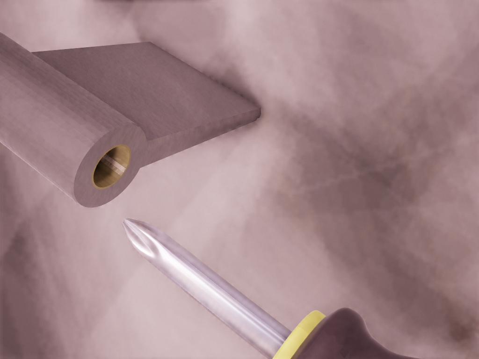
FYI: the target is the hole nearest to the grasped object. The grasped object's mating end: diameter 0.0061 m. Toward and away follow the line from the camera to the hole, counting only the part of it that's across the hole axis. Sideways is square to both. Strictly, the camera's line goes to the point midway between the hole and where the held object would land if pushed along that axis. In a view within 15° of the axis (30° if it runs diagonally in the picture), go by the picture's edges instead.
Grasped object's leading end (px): [124, 220]
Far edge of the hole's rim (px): [121, 175]
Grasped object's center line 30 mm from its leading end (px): [245, 318]

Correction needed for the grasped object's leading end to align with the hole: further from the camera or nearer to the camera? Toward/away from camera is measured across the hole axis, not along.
Nearer

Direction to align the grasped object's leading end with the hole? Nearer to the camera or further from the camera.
Nearer
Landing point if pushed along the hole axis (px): [106, 206]
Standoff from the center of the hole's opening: 5.1 mm

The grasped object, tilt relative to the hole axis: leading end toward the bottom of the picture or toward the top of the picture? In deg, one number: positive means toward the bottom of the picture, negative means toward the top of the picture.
-1

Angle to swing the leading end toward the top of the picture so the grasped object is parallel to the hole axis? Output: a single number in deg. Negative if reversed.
-1
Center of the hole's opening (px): [112, 166]

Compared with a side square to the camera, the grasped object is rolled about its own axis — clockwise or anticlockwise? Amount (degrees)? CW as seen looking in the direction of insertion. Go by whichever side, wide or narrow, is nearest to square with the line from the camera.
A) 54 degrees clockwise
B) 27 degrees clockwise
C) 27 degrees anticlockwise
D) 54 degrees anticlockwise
C
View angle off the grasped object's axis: 62 degrees
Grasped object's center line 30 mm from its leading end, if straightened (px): [247, 315]
